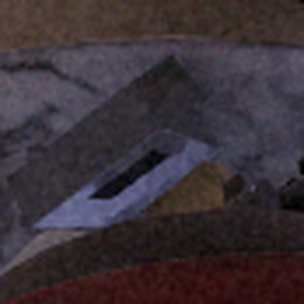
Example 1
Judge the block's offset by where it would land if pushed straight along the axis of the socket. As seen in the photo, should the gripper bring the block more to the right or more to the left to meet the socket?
It should bring it more to the left.

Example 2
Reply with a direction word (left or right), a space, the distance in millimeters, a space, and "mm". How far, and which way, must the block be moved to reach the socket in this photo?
left 13.3 mm
